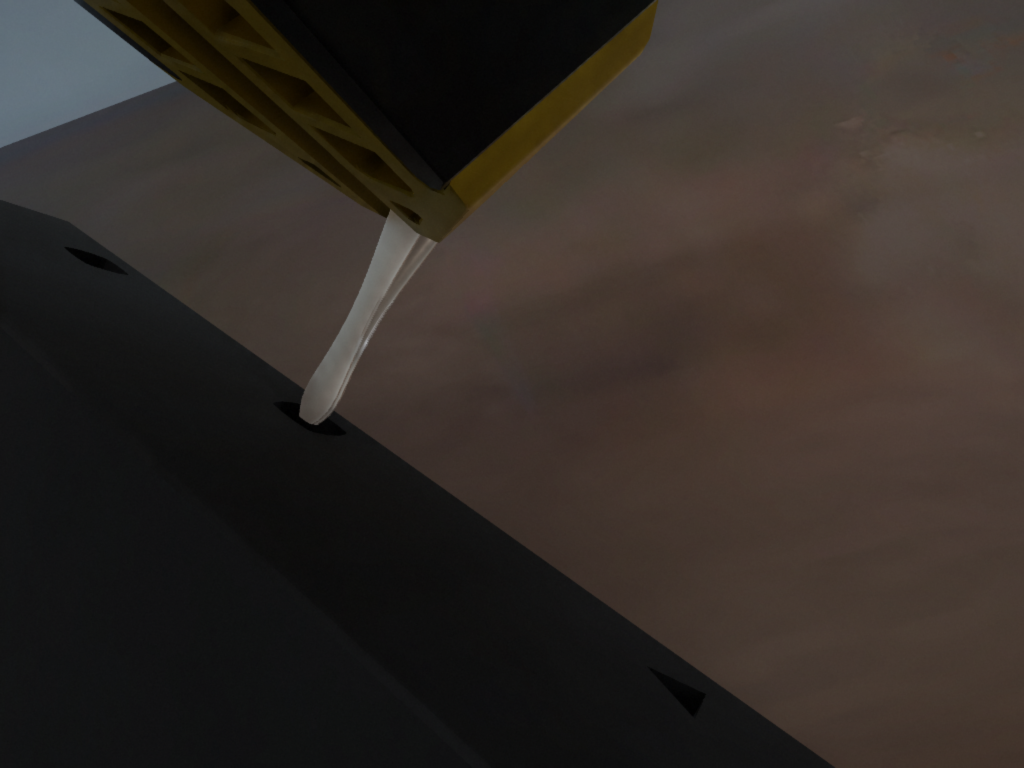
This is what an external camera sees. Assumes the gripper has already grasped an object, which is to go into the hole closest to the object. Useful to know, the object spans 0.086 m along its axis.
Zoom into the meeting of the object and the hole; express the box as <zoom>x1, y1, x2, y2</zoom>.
<zoom>180, 240, 440, 500</zoom>
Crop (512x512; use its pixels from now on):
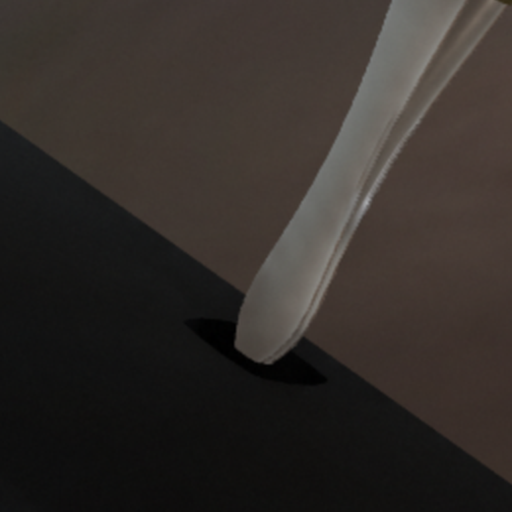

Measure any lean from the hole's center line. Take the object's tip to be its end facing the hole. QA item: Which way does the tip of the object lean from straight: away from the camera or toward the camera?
The tip leans 4.5° toward the camera.

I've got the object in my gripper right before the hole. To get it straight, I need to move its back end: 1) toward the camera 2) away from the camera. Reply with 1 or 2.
1

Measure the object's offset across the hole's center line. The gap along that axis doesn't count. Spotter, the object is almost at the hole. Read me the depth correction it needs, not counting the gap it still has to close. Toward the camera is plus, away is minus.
-2.3 mm

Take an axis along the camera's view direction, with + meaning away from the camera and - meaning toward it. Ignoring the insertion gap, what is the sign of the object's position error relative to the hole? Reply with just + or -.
-

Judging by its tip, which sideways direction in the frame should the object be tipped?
Right

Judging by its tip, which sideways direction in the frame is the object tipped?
Left
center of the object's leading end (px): [252, 355]
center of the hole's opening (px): [256, 351]
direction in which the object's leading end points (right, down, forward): [-0.49, 0.87, 0.02]
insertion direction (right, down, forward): [-0.46, 0.88, 0.11]
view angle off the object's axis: 77.7 deg

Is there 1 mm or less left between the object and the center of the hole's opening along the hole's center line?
yes
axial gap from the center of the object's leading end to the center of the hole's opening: 0.2 mm
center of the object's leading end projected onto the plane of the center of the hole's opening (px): [251, 357]
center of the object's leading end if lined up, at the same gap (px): [257, 349]
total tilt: 5.4 deg
